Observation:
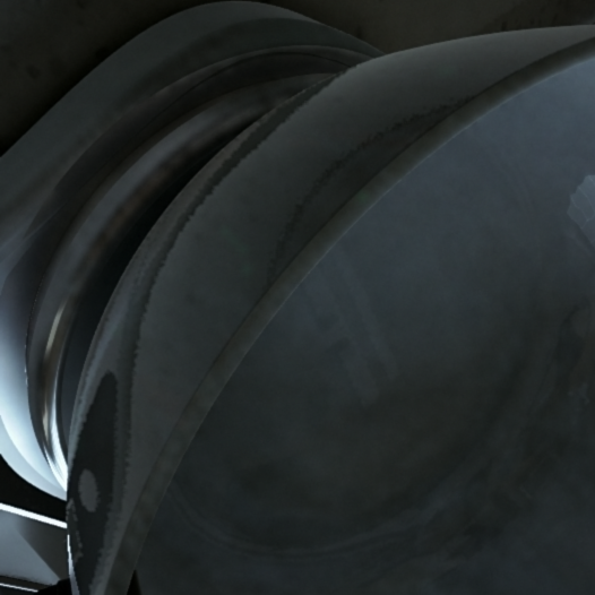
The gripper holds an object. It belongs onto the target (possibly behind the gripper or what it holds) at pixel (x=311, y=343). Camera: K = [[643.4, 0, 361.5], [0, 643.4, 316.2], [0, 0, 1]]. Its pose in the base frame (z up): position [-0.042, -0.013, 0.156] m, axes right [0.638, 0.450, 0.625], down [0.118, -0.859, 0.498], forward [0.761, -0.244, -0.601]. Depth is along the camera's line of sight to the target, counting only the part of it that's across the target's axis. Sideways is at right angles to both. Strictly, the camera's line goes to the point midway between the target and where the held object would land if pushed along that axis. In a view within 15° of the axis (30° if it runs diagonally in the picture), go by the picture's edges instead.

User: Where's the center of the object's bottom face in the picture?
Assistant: [370, 358]
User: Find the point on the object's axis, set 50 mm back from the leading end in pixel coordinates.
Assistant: [498, 463]
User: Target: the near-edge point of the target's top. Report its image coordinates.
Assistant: [134, 196]
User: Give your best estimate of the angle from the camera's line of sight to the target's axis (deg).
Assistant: 51°
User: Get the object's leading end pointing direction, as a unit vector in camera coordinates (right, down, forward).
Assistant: [-0.54, -0.41, 0.73]
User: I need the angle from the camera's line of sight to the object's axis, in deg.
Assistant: 46°
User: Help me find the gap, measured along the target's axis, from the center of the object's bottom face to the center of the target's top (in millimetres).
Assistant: 14.4 mm
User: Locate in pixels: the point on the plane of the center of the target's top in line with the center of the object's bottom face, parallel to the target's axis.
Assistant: [339, 331]
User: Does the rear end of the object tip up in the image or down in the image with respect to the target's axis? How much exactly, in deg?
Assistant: 0°
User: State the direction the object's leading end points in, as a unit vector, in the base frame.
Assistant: [0.16, -0.07, -0.98]
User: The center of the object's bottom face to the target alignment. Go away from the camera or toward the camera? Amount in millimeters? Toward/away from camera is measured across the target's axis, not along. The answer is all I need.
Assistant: Toward, 6.1 mm
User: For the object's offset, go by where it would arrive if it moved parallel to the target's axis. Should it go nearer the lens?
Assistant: Yes
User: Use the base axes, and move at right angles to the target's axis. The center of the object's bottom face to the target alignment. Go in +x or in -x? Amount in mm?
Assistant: -x, 8.6 mm
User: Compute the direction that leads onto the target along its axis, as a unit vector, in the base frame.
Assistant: [0.00, 0.00, -1.00]
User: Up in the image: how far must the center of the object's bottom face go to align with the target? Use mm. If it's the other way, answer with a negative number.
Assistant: -7.8
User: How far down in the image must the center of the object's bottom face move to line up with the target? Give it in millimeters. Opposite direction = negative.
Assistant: 7.8
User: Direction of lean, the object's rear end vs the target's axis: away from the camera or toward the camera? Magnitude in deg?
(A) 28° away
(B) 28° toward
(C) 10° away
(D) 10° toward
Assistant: D
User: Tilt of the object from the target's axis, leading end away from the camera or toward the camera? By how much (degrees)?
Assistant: Away, 10°
